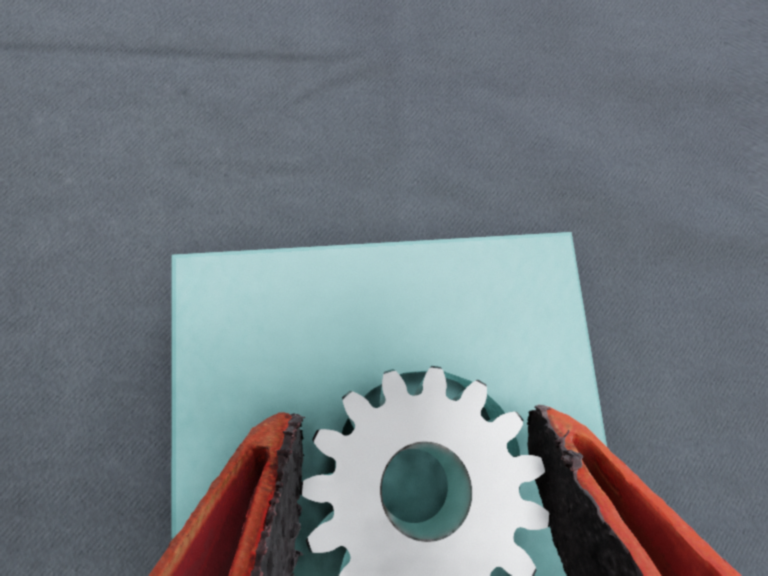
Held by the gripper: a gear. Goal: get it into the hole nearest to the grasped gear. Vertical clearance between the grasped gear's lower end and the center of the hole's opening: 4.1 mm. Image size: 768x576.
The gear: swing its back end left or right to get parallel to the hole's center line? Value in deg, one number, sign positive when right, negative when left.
3
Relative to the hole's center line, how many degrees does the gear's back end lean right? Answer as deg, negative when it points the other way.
-3
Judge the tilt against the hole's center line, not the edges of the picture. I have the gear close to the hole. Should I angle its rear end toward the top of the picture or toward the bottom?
Bottom
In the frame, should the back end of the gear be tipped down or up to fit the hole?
down
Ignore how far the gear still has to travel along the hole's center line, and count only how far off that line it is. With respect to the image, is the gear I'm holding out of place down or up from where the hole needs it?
down
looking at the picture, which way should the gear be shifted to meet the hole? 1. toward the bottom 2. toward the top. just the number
2
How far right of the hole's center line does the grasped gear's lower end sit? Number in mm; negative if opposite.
-4.4
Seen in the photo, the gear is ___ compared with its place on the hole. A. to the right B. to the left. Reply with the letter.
B
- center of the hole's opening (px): (429, 465)
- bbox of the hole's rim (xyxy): [336, 370, 520, 566]
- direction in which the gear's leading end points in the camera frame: [-0.03, 0.35, 0.94]
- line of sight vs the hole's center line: 13°
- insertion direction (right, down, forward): [-0.08, 0.20, 0.98]
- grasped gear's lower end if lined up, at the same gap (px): (432, 468)
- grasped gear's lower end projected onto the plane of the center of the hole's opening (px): (410, 481)
